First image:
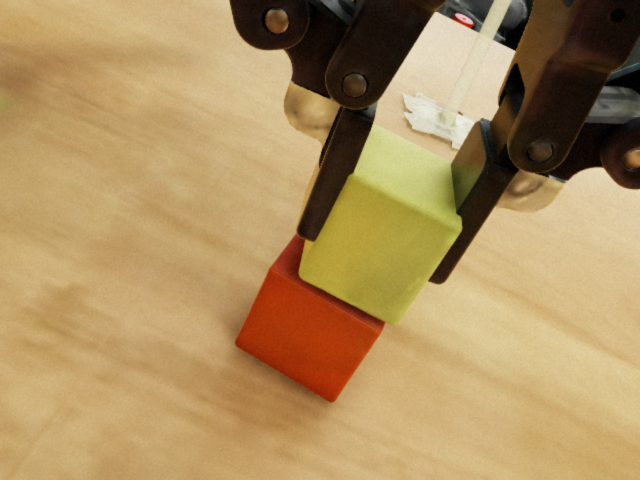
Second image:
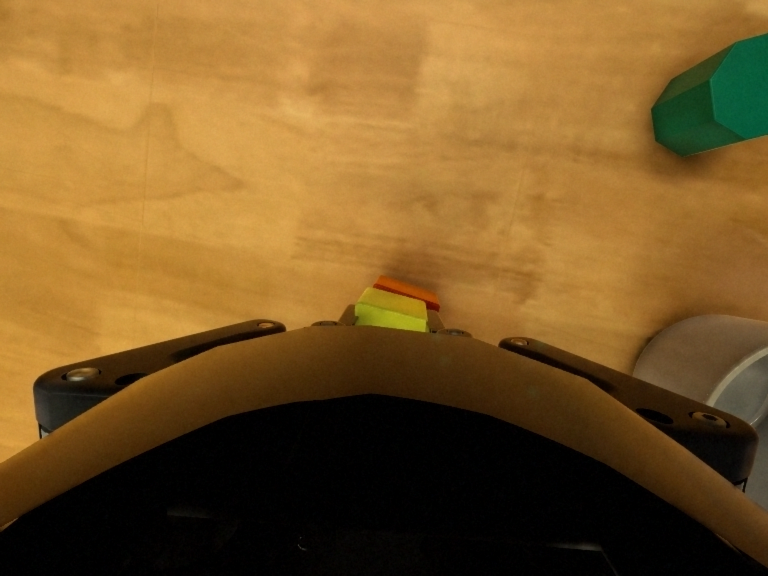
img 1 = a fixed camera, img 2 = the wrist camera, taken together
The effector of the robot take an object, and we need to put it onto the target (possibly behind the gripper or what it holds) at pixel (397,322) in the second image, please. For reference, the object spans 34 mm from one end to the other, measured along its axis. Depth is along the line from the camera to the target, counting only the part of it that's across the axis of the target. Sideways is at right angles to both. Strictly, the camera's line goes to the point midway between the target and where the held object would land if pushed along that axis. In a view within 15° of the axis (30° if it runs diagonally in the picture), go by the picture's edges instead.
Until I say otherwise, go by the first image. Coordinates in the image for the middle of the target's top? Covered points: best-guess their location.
[343, 270]

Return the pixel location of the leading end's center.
[350, 267]

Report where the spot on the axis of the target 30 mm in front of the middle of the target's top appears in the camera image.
[391, 186]

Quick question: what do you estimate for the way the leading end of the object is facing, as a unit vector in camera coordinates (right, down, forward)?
[-0.35, 0.72, 0.60]

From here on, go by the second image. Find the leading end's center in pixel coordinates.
[394, 323]

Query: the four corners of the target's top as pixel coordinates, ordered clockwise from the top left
[374, 282], [441, 305], [420, 361], [355, 338]

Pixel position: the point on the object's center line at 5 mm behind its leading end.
[393, 326]

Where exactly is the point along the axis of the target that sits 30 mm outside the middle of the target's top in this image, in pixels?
[394, 340]

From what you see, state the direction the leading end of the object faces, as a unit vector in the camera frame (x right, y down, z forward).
[0.07, -0.17, 0.98]

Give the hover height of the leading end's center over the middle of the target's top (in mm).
1.4 mm

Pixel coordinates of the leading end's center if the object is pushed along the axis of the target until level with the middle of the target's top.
[394, 322]

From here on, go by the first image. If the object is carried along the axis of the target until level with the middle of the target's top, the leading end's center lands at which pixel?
[348, 271]

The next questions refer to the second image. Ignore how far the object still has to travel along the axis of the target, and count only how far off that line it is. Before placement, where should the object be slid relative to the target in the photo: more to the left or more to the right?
It should be slid more to the right.

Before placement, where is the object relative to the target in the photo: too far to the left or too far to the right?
It's too far to the left.

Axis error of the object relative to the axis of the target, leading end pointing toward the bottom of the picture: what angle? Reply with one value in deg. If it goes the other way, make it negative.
-1.0

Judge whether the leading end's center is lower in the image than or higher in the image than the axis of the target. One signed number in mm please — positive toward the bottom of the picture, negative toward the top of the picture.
0.3

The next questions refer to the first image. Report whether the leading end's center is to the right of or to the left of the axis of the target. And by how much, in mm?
right, 1.5 mm
